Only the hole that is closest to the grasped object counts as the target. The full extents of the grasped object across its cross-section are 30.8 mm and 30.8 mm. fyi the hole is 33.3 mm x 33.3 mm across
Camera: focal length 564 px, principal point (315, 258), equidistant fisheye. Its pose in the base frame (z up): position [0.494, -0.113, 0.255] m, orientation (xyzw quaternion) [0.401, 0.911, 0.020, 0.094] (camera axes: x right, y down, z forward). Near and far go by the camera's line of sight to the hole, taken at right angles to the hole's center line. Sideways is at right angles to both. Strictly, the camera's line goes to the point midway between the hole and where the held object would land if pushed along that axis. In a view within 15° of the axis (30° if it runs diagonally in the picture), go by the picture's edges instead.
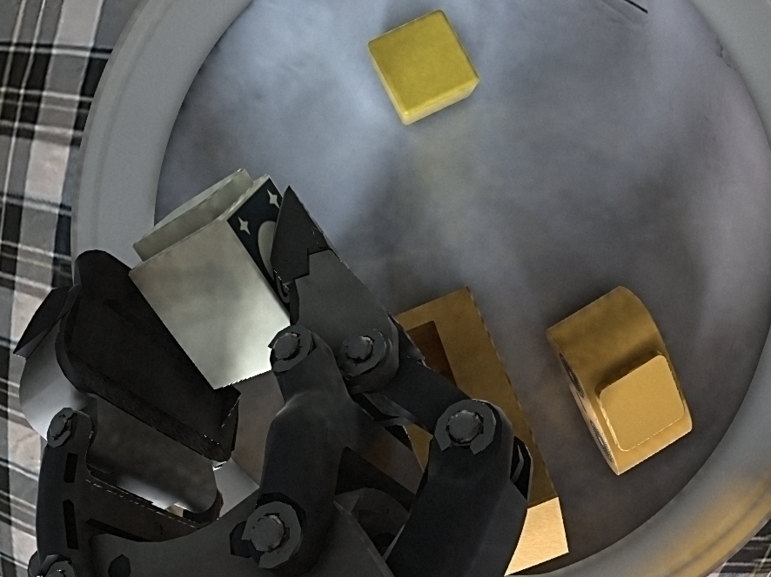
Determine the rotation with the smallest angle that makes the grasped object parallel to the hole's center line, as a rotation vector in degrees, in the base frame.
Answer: [-18, 4, -5]

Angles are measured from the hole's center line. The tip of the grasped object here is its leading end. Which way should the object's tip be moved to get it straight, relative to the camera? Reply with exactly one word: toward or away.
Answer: away

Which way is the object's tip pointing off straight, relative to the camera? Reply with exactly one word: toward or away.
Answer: toward

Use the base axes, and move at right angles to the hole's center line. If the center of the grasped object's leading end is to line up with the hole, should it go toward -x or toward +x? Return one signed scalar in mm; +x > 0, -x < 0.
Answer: -18.8

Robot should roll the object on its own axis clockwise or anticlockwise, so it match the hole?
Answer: anticlockwise

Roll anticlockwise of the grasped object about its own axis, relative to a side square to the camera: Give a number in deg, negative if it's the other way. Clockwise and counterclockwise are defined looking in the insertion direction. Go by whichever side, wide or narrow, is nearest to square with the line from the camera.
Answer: -33.9

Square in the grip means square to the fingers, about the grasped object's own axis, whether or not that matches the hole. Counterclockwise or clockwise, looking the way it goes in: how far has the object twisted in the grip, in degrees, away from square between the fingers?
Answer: clockwise, 10.0 degrees

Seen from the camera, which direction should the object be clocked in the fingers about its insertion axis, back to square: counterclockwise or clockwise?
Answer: counterclockwise

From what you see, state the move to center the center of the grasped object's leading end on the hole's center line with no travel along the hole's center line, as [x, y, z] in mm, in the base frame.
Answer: [-18.8, 7.7, -1.0]

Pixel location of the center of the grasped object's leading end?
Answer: (280, 338)

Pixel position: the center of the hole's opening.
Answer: (393, 379)

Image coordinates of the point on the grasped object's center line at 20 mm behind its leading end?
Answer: (236, 275)

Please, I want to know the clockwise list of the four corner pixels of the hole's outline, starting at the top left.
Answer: (334, 358), (433, 319), (462, 402), (348, 444)

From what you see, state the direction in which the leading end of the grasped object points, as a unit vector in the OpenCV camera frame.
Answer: [0.52, 0.81, 0.26]

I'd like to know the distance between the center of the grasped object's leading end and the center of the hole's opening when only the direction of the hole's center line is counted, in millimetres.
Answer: 32.3

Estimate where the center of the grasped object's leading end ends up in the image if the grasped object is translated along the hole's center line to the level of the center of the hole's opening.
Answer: (330, 406)

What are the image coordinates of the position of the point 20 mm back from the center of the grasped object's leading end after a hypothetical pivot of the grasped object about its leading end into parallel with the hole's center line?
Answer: (241, 284)
